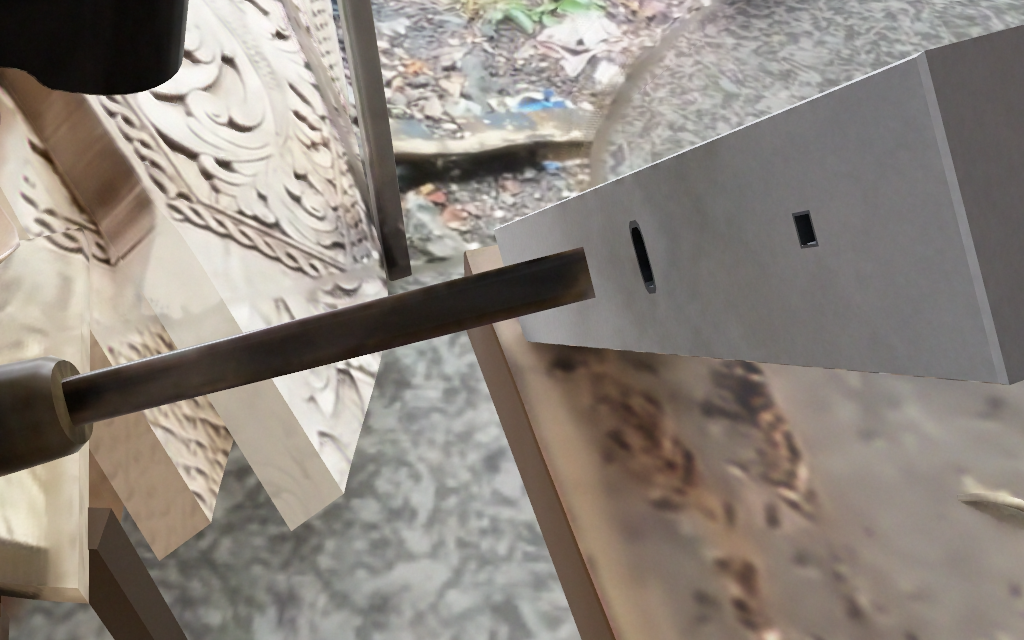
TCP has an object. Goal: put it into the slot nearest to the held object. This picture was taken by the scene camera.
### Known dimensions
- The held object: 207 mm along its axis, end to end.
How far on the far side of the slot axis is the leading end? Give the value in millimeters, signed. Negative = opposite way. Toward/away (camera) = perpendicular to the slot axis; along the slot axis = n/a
0.0

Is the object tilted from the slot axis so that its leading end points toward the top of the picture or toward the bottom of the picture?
down

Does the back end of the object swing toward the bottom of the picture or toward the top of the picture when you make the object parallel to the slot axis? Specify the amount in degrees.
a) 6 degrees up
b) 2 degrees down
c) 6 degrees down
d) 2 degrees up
b

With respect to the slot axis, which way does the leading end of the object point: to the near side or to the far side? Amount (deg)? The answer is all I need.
12 degrees to the near side
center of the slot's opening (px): [642, 257]
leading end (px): [589, 272]
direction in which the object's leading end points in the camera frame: [0.97, -0.24, -0.01]
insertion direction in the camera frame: [0.94, -0.28, 0.20]
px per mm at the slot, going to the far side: 2.0
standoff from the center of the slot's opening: 9.8 mm
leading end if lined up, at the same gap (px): [589, 272]
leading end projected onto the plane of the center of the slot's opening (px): [642, 256]
